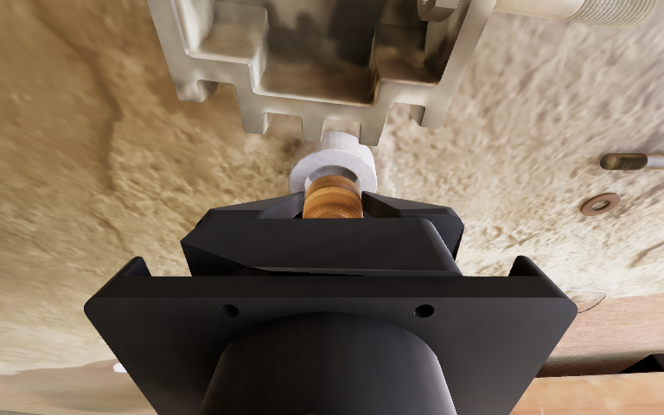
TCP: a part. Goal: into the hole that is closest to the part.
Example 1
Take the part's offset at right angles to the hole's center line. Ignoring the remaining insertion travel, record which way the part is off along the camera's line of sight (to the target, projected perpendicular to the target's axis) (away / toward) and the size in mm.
Away, 2 mm
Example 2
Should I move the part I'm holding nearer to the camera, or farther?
I should move it nearer.
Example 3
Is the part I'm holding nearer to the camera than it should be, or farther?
It's farther than it should be.
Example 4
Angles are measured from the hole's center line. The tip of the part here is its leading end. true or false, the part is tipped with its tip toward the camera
false
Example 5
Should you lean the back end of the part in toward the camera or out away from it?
away
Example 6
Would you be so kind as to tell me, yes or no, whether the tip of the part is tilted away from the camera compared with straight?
Yes
